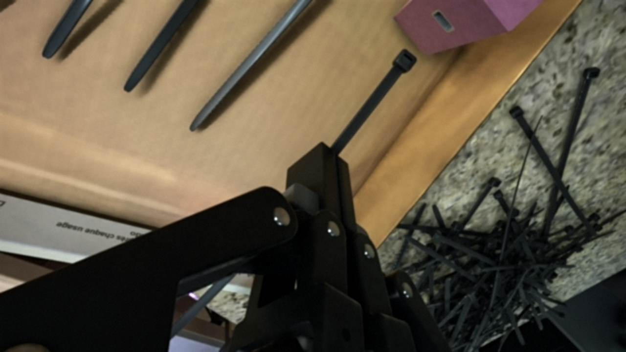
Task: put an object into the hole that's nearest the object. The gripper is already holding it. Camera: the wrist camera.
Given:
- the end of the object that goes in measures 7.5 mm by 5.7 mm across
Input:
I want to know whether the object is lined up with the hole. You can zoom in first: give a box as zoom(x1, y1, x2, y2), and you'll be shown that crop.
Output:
zoom(330, 0, 460, 130)
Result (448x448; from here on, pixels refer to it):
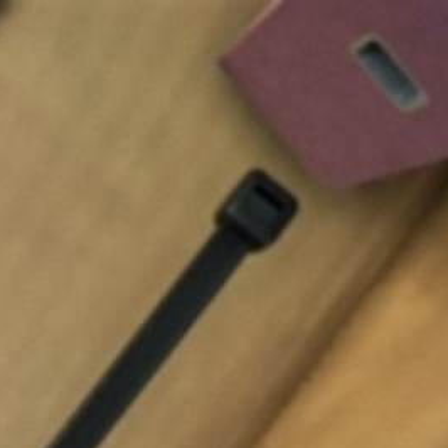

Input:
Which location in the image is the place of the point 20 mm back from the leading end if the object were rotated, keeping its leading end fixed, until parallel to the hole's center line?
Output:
(145, 317)

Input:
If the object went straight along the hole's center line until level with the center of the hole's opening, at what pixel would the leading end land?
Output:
(392, 69)

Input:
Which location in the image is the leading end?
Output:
(275, 187)

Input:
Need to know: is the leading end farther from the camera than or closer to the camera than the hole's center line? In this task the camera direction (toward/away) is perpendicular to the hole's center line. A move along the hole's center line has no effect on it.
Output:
closer

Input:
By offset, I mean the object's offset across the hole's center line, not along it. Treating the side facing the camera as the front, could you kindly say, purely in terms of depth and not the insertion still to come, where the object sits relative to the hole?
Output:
In front of it

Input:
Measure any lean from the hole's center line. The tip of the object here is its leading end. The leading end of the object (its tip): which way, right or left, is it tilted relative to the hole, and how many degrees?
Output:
Left, 5°

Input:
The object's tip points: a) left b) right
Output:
a

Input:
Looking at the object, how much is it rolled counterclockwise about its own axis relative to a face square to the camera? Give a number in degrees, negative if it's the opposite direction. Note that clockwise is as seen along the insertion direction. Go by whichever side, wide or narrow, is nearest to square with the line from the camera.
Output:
-5

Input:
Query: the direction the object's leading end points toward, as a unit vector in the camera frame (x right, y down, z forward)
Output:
[0.64, -0.75, -0.16]

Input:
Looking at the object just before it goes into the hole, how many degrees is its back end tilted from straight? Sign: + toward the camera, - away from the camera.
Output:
+4°

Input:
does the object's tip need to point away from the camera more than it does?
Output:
no

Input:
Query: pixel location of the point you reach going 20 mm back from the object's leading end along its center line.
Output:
(156, 325)

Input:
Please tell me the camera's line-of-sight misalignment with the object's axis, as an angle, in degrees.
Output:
72

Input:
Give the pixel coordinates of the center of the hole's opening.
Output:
(388, 74)
